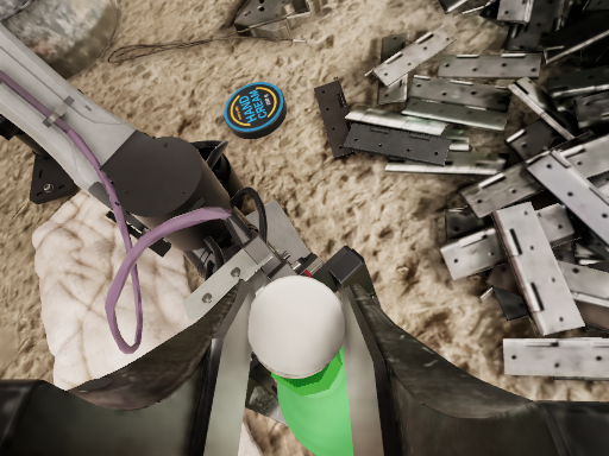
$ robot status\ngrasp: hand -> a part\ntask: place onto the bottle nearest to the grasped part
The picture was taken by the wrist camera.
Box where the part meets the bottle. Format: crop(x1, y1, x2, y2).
crop(190, 266, 380, 456)
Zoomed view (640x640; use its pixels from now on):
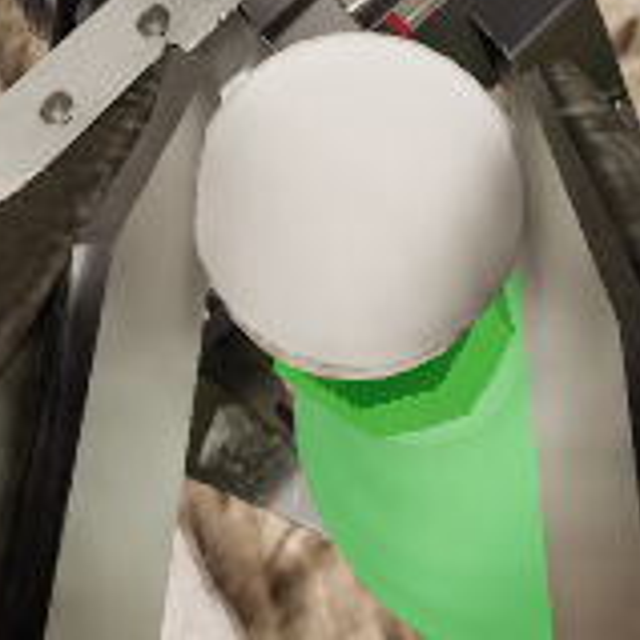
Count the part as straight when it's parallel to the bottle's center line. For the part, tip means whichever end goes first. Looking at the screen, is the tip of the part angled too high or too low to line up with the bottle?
Too high
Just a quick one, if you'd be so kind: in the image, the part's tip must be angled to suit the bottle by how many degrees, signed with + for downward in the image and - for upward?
+4°
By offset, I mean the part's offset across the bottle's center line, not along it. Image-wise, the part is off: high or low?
High
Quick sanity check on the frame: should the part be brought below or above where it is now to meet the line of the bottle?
Below
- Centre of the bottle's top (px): (376, 297)
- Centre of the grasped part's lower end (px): (355, 219)
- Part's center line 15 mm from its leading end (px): (359, 192)
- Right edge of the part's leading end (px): (508, 217)
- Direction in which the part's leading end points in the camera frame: [-0.04, 0.37, 0.93]
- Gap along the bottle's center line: 8.1 mm
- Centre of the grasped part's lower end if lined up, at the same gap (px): (356, 281)
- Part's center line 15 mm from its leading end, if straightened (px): (313, 181)
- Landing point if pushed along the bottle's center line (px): (375, 237)
